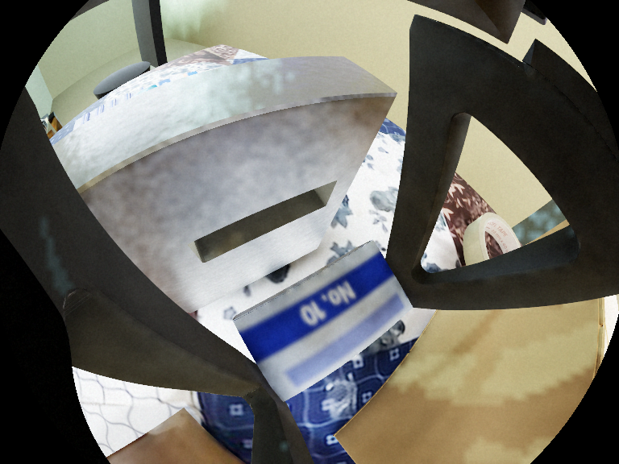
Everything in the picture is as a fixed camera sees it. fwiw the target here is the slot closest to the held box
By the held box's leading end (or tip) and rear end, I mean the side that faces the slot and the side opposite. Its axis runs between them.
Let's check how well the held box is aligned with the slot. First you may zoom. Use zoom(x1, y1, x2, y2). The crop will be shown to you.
zoom(60, 104, 420, 464)
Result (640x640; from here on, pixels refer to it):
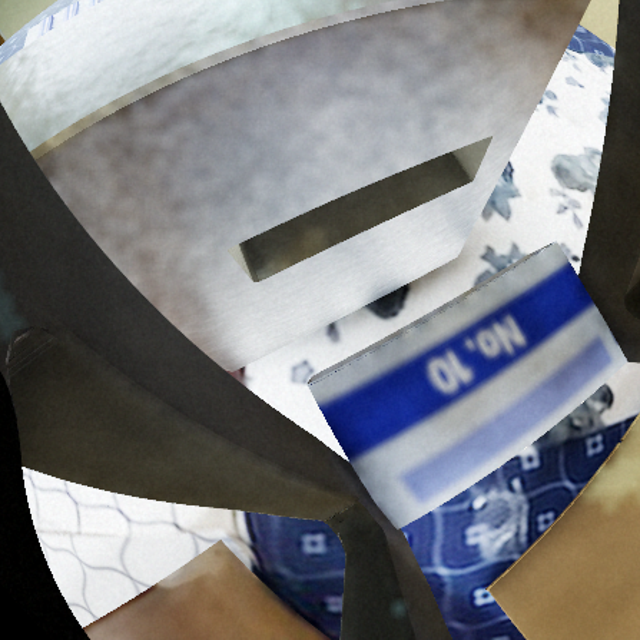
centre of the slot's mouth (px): (370, 208)
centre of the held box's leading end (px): (435, 310)
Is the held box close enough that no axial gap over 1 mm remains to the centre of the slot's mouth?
no
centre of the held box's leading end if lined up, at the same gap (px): (433, 313)
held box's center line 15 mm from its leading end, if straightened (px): (481, 384)
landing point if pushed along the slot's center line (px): (369, 202)
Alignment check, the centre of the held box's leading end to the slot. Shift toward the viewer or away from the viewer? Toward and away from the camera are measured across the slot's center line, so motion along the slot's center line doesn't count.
away
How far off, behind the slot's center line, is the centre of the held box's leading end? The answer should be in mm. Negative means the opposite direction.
-2.7
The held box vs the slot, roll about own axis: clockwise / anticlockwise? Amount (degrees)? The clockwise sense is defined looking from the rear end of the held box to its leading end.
1° anticlockwise
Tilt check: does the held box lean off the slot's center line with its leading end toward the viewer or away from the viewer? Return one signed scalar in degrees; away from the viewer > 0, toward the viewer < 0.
-11
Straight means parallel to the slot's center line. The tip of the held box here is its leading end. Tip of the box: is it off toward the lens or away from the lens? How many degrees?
Toward the lens, 11°
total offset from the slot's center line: 2.7 mm
